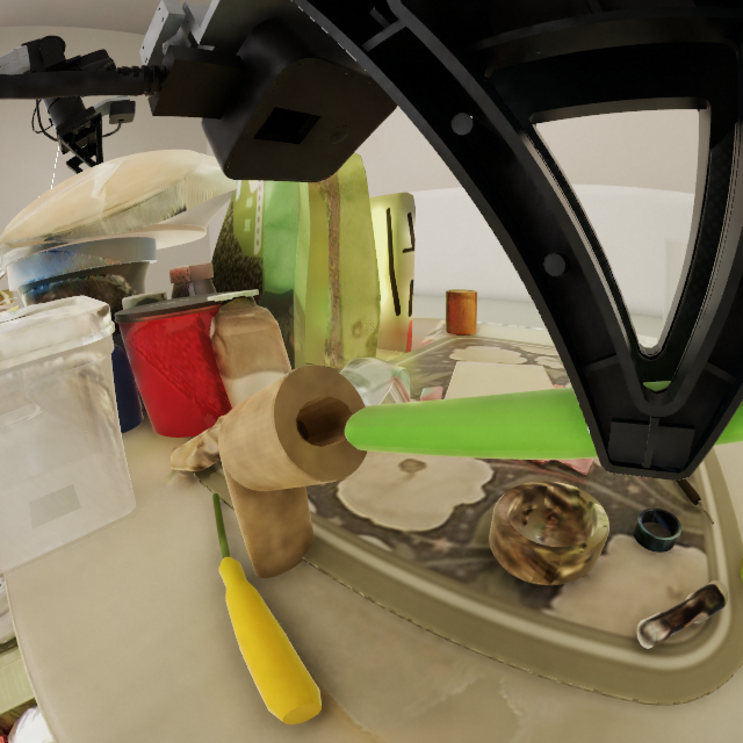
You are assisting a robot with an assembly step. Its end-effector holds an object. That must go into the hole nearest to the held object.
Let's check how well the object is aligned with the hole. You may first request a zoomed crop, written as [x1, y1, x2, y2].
[220, 200, 650, 630]
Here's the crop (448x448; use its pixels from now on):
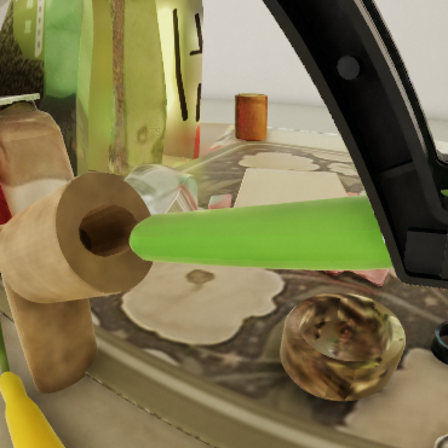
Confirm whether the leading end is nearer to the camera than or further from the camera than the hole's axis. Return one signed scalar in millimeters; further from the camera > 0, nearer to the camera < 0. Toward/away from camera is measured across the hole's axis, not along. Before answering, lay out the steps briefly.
Leading end at (147, 236), hole at (110, 230)
Gap along the axis ≈ 7.7 mm
Pushed straight in, it lands at (126, 243)
Its miss has a component of 11.2 px further from the camera
Scale that way ≈ 3.13 px/mm
Offset = 11.2 / 3.13 = 3.6 mm
Answer: 3.6
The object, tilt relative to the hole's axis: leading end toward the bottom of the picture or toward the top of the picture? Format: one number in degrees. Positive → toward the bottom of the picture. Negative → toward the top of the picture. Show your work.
Leading end at (147, 236)
30 mm back along its center line: (264, 235)
If it were straight, that would be at (256, 200)
The difference has a component of 36.3 px toward the bottom of the picture
At about 5.39 px/mm, that's 36.3 / 5.39 = 6.7 mm
Its tail end leans asin(6.7 / 30) = 13° that way, so its leading end points toward the top of the picture
Answer: -13
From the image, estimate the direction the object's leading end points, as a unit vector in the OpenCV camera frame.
[-0.73, 0.10, 0.67]
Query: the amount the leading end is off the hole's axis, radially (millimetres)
5.6 mm
